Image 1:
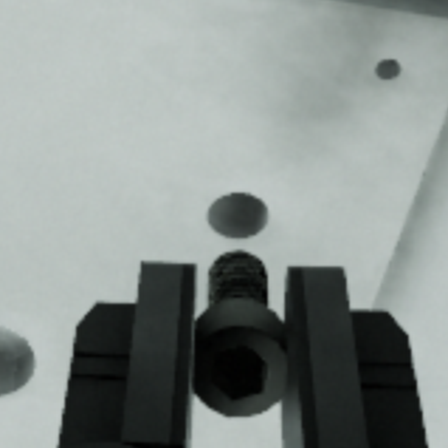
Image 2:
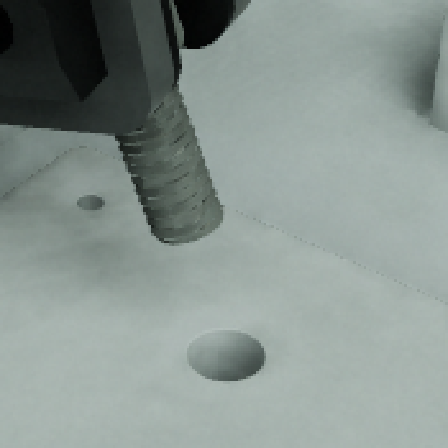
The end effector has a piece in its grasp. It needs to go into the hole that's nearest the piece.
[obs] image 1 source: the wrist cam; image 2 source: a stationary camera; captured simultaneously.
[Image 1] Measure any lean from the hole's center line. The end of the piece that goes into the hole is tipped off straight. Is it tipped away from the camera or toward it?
away
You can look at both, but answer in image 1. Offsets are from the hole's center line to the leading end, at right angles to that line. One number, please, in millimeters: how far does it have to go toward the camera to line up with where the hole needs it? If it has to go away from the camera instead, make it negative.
-5 mm
